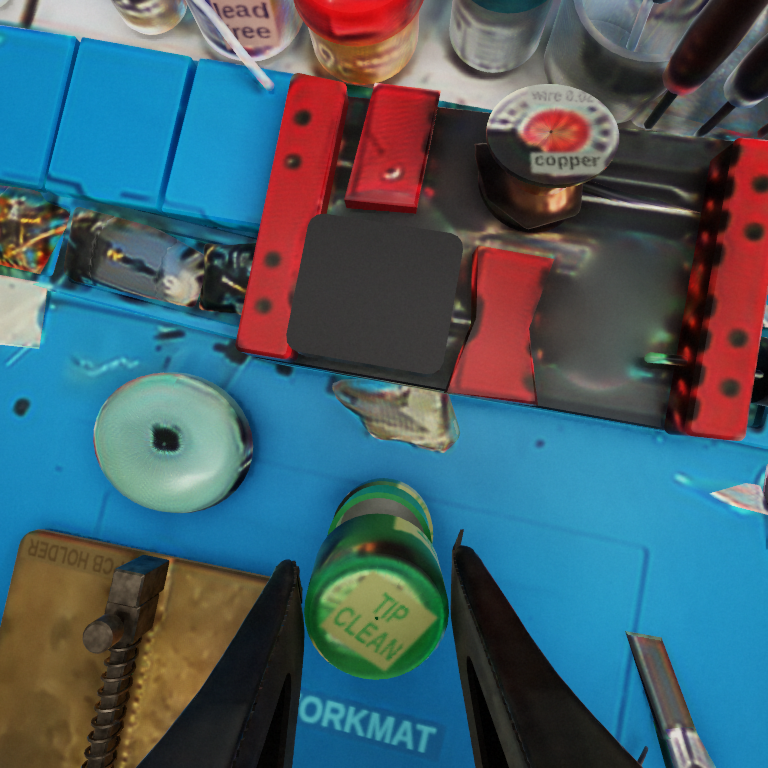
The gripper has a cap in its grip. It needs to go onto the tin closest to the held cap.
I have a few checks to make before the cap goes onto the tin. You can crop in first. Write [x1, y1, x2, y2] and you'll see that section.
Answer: [240, 450, 520, 730]
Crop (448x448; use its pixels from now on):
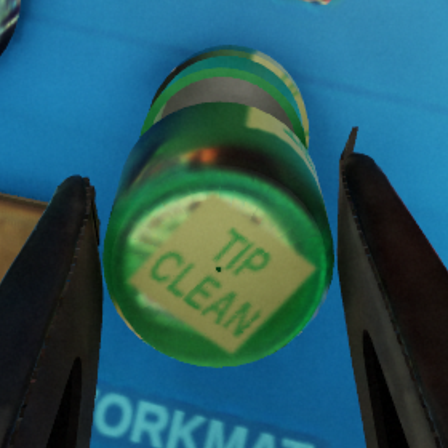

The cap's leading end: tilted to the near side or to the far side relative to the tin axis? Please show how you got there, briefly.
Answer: If it were straight, the cap would be seen about 18° from end-on
It's seen about 29° from end-on
Its rear end leans 29 - 18 = 11° to the far side, so its leading end points to the near side
So: near side

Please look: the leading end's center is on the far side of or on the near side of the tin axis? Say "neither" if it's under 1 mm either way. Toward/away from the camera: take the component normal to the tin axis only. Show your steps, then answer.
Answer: Leading end at (218, 198), tin at (222, 153)
Gap along the axis ≈ 4.8 mm
Pushed straight on, it lands at (220, 188)
Its miss has a component of 34.0 px to the far side
Scale that way ≈ 6.62 px/mm
Offset = 34.0 / 6.62 = 5.1 mm
So: far side
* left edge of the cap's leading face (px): (119, 179)
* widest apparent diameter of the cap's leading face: 202 px
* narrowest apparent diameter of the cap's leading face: 190 px
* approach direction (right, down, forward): [0.05, 0.08, 1.00]
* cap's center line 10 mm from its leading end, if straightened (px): (213, 222)
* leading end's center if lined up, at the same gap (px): (220, 162)
